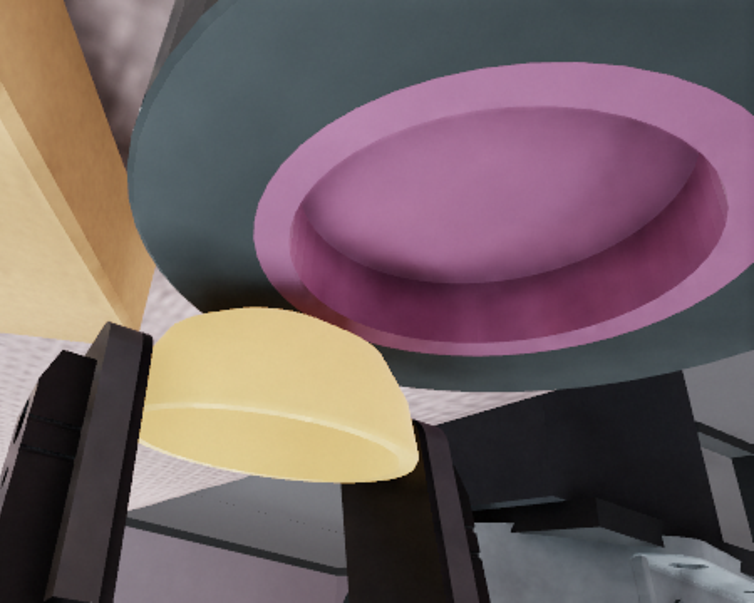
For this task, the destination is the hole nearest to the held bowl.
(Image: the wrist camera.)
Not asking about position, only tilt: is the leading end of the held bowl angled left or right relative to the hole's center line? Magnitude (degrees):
0 degrees
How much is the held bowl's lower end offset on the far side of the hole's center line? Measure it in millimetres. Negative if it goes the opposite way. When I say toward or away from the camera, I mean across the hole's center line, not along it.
24.7
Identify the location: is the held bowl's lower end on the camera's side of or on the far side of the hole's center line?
far side
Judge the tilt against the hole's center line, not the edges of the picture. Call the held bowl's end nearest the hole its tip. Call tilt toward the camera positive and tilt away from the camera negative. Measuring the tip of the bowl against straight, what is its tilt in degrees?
+3°
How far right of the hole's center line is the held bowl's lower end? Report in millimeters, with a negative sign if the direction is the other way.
-29.8
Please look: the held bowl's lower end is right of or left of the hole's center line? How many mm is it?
left, 29.8 mm
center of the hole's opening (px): (479, 256)
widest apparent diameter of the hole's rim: 441 px
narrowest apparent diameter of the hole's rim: 232 px
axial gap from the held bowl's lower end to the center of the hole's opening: 2.2 mm
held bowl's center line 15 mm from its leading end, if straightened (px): (263, 419)
